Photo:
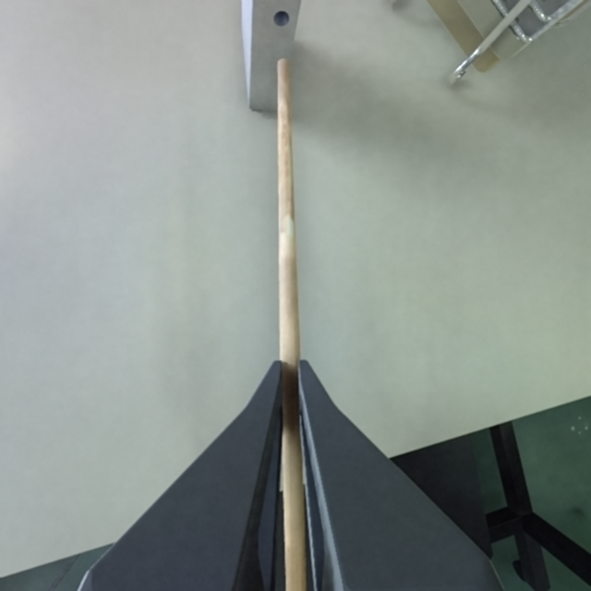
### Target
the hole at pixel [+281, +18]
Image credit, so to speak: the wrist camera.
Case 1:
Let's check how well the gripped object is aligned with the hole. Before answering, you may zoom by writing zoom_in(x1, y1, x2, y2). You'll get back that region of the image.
zoom_in(180, 0, 360, 180)
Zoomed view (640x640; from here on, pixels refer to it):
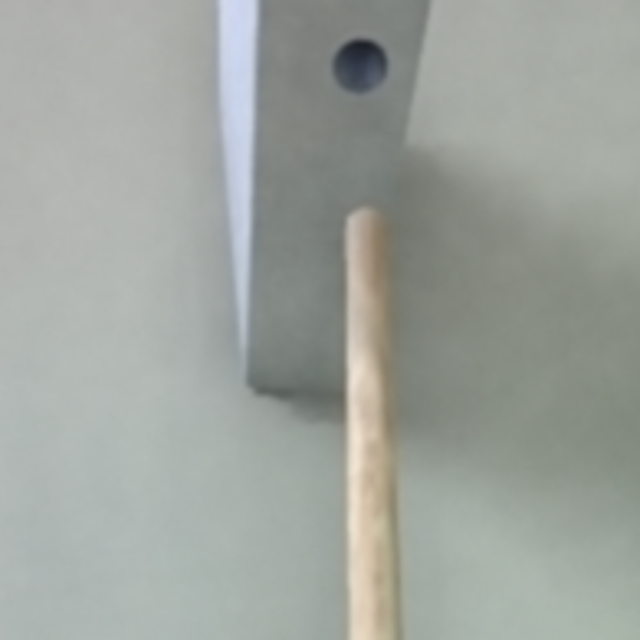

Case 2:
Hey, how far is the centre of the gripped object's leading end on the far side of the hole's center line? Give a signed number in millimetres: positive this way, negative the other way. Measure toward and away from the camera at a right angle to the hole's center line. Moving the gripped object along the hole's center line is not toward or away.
+8.9

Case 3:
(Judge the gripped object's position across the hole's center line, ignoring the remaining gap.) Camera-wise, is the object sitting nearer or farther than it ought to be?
farther

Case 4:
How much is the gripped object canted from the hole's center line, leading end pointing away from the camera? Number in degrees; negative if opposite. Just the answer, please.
-1

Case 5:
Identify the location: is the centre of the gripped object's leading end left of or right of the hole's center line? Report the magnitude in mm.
0.8 mm left

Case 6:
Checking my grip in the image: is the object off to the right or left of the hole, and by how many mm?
Left, 0.8 mm

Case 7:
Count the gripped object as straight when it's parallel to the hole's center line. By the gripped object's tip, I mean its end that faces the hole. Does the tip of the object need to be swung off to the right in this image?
No.

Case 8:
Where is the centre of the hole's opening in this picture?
(360, 66)

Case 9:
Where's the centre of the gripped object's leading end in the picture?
(366, 222)

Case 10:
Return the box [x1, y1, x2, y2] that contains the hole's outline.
[331, 37, 388, 94]

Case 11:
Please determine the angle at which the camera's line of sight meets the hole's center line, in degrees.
45

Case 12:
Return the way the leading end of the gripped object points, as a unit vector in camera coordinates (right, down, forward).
[-0.03, -1.00, 0.00]

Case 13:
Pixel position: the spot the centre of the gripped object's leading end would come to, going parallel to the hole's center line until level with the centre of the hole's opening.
(360, 148)
